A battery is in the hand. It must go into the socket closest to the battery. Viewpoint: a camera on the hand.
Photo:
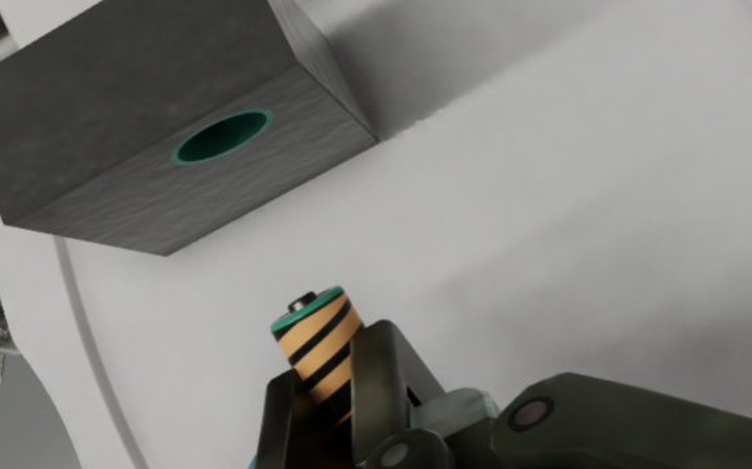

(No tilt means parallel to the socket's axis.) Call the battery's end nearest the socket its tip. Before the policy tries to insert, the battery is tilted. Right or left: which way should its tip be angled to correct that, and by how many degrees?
Right, 6 degrees
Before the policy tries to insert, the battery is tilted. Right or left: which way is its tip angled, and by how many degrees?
Left, 6 degrees
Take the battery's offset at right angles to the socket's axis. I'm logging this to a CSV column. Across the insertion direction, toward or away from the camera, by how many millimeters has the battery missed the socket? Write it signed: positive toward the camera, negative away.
4.7
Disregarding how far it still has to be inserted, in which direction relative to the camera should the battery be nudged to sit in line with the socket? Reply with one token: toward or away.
away
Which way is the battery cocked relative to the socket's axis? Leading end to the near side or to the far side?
Near side
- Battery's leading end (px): (299, 298)
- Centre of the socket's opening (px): (222, 137)
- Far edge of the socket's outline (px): (228, 150)
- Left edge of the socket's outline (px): (178, 158)
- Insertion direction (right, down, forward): [-0.41, -0.87, 0.28]
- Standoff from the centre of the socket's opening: 33.0 mm
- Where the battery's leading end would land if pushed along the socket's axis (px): (220, 129)
